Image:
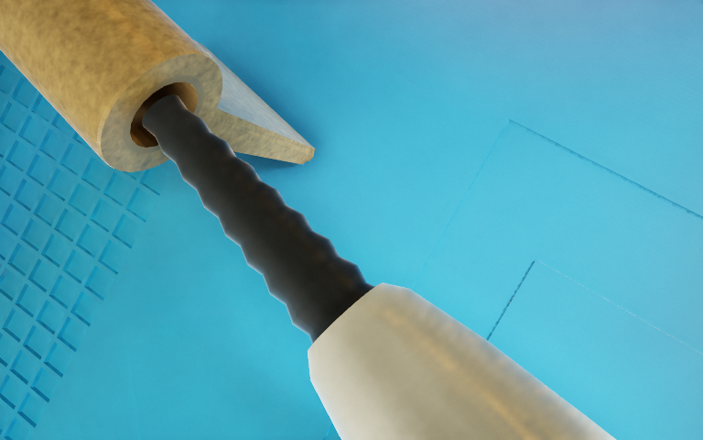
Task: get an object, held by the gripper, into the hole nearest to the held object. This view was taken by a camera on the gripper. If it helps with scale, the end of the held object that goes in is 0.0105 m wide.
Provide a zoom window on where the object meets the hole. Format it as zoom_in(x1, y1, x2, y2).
zoom_in(0, 0, 340, 340)
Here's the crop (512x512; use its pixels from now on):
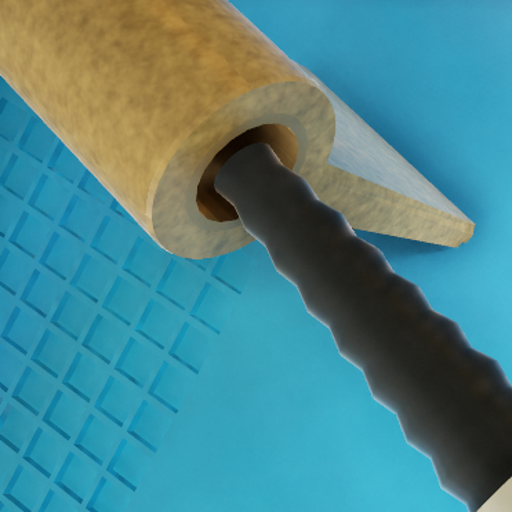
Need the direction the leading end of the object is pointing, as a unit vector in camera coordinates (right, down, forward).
[-0.67, -0.72, 0.19]
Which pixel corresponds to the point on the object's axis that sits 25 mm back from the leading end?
(421, 367)
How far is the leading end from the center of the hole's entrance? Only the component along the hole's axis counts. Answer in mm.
1.1 mm
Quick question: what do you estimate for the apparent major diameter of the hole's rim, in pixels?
123 px
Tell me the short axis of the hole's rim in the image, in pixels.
69 px
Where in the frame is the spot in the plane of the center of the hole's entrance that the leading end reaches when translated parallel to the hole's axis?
(235, 161)
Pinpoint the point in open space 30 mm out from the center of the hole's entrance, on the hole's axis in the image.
(463, 388)
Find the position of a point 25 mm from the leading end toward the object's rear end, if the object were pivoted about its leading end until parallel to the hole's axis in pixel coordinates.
(424, 350)
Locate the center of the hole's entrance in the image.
(248, 173)
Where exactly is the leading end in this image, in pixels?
(243, 168)
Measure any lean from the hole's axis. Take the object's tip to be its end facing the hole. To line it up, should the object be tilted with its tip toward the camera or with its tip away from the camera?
Tilt it 7° with its tip away from the camera.
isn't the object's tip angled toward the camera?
yes
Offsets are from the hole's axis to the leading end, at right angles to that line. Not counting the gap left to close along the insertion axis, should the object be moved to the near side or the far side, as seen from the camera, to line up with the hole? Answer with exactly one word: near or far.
far
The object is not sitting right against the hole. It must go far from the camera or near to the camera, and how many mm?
Far from the camera, by 2.9 mm.
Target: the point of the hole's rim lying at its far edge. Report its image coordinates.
(272, 197)
